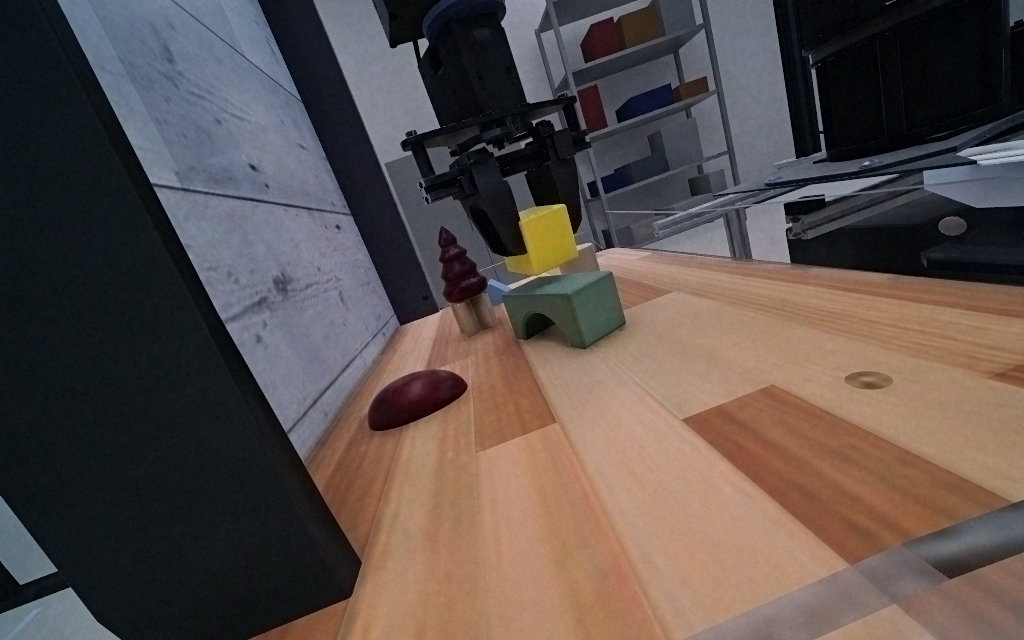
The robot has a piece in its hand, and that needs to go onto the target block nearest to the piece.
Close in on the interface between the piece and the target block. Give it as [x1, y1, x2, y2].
[420, 140, 630, 350]
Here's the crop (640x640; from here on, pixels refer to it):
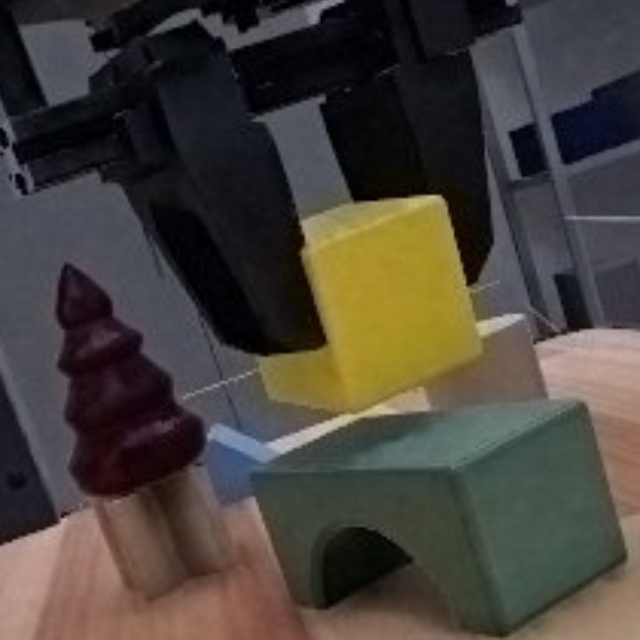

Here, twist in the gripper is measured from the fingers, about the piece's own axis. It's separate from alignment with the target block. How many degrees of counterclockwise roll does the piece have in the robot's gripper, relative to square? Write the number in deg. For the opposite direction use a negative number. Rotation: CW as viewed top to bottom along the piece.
-2

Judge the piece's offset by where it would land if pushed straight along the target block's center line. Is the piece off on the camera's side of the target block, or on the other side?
the other side

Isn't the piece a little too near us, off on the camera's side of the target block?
No

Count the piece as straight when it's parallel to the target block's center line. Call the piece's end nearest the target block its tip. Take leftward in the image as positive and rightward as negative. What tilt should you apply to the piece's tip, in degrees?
-3°

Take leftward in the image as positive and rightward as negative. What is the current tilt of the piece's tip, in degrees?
3°

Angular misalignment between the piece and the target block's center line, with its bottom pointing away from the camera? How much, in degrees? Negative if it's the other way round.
7

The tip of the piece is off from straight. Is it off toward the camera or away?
away

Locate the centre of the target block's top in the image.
(398, 435)

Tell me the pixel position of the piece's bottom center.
(374, 379)

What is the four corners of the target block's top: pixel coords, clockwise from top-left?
(242, 470), (361, 414), (587, 393), (449, 464)

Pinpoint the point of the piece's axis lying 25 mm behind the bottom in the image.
(337, 244)

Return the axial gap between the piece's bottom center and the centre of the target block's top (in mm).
9 mm
